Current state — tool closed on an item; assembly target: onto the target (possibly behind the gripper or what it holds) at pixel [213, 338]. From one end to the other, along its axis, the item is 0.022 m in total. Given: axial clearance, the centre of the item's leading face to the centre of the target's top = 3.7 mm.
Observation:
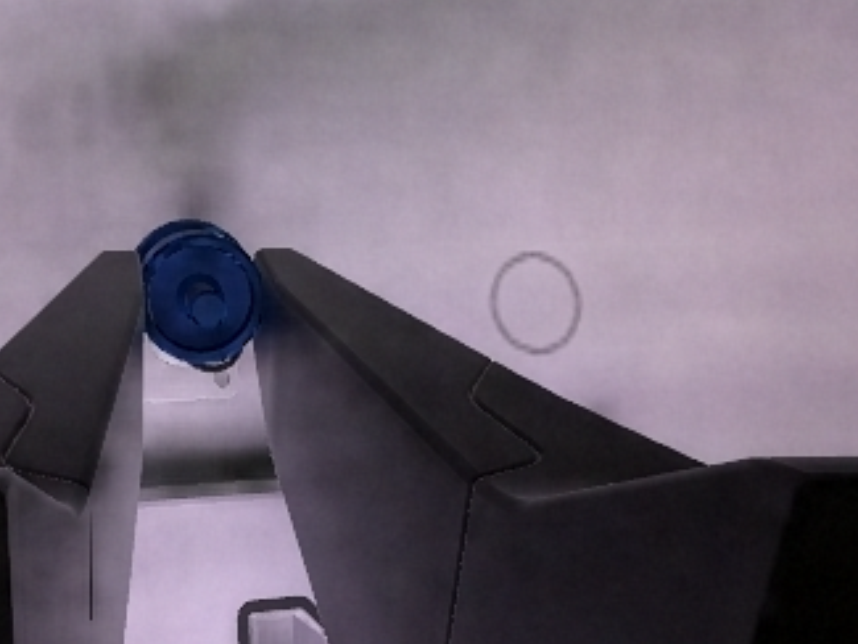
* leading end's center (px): (188, 280)
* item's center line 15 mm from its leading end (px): (201, 299)
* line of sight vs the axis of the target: 19.0°
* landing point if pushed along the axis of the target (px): (179, 281)
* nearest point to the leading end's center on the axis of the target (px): (223, 339)
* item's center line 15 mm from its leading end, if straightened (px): (231, 278)
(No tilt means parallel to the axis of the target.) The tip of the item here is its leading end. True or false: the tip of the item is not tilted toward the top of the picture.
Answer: False
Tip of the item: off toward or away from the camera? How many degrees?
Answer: Away, 12.0°
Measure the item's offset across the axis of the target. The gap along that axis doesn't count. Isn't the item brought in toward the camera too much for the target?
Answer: Yes
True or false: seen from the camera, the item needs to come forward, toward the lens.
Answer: False
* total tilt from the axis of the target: 14.8°
